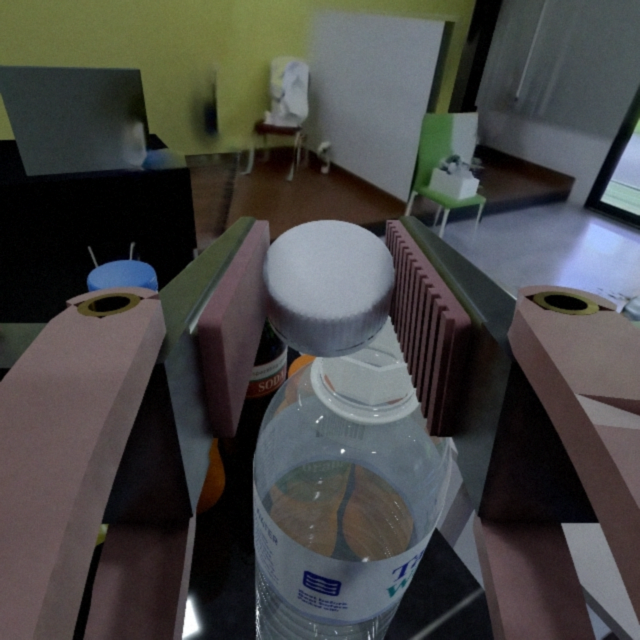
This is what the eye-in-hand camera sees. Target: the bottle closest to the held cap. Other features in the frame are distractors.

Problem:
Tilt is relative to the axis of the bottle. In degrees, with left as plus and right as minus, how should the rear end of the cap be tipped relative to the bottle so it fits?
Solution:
-1.9°
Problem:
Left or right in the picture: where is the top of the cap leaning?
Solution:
Left
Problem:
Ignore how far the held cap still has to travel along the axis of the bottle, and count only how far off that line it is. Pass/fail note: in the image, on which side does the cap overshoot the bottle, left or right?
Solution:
Left
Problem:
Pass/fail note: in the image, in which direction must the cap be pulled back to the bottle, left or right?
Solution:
Right
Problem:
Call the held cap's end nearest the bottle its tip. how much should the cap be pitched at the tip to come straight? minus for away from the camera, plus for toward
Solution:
+19.7°
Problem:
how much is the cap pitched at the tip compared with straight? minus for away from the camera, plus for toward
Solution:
-19.7°
